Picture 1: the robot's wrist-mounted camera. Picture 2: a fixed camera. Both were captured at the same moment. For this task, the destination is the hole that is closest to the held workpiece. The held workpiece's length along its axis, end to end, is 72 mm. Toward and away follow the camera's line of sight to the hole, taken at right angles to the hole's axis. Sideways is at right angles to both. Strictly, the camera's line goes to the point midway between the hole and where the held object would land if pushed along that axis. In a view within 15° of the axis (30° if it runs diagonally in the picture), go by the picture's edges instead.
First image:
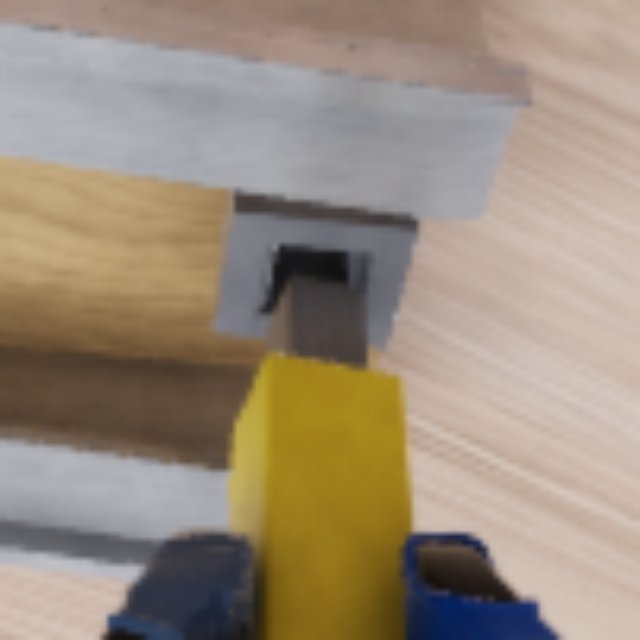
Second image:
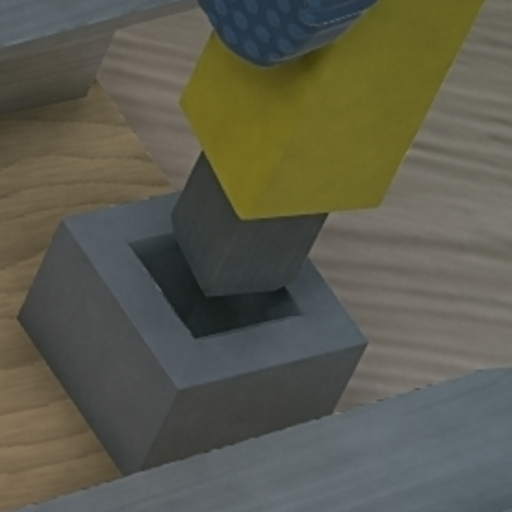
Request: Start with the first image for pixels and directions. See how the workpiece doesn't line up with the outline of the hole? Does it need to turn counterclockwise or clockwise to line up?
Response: counterclockwise
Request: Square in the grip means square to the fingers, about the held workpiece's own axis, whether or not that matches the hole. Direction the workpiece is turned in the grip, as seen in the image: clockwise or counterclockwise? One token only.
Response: clockwise
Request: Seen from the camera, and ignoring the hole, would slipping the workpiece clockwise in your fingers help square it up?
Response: No
